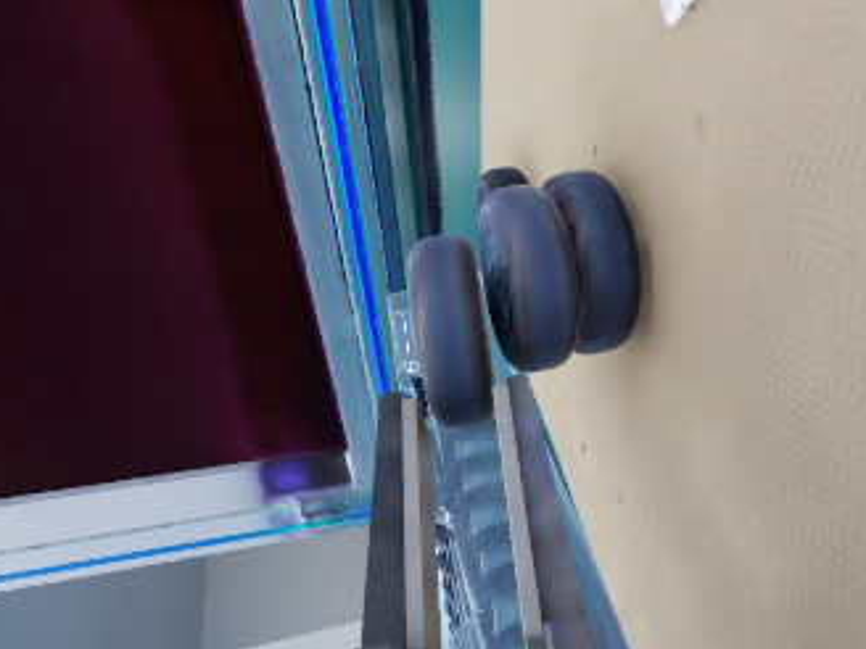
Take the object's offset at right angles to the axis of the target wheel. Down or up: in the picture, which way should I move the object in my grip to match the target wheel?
up
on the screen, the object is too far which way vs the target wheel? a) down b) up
a
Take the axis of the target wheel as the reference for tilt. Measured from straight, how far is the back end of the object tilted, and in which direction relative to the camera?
10°, away from the camera
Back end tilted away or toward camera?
away
